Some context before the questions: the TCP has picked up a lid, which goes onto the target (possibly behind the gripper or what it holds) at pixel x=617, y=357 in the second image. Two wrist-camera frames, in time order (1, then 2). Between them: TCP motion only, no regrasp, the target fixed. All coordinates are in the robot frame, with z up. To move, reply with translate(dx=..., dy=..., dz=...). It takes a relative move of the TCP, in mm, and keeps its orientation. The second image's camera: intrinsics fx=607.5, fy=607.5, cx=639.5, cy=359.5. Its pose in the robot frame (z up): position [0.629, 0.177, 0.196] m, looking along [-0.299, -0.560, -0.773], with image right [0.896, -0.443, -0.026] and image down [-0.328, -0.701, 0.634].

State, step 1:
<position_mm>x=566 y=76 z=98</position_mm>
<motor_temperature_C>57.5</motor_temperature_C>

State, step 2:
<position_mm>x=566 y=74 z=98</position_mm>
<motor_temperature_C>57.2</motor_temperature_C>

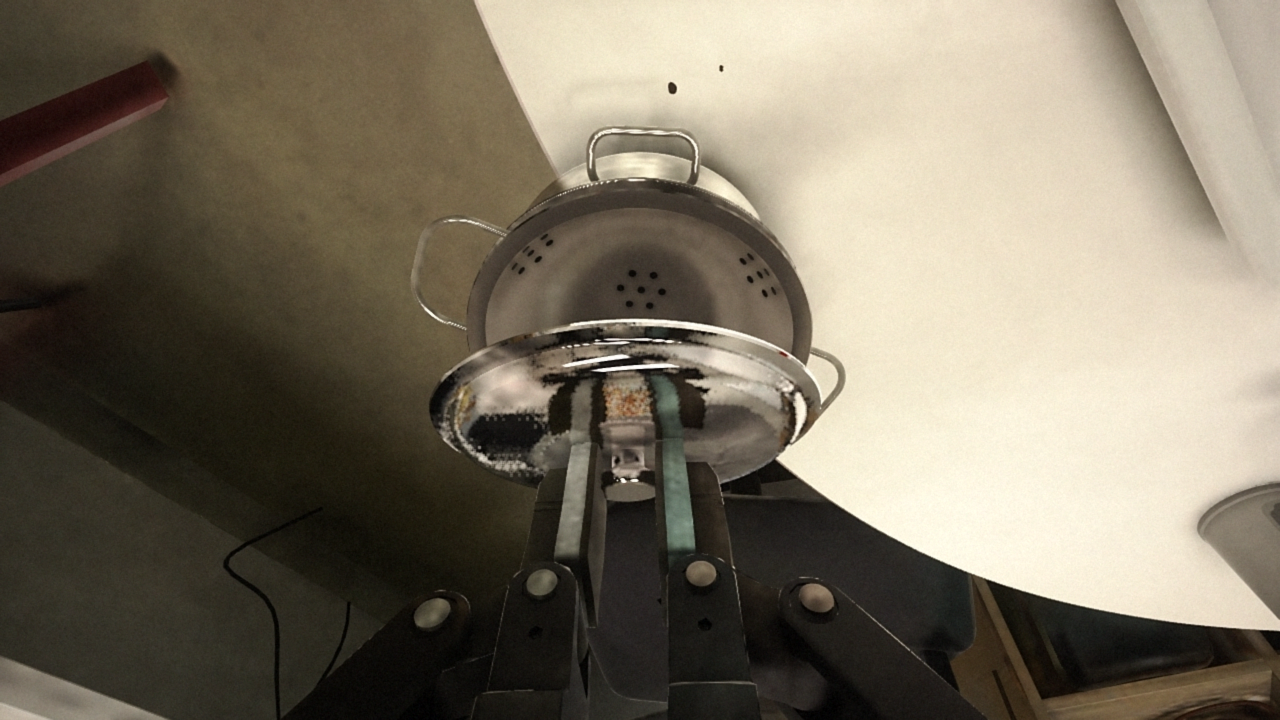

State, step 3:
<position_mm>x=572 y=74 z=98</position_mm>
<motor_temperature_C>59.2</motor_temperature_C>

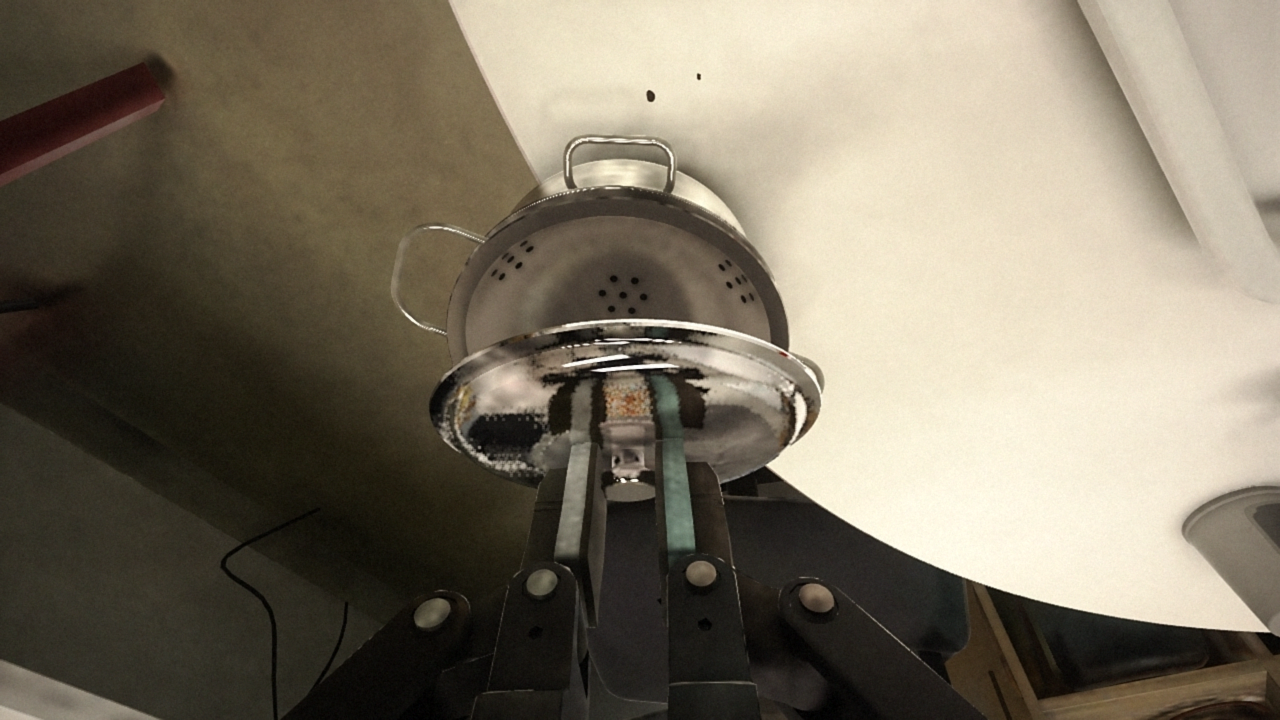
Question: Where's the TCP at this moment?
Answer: x=572 y=74 z=98
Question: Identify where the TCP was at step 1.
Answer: x=566 y=76 z=98
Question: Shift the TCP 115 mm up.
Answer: translate(dx=0, dy=0, dz=115)
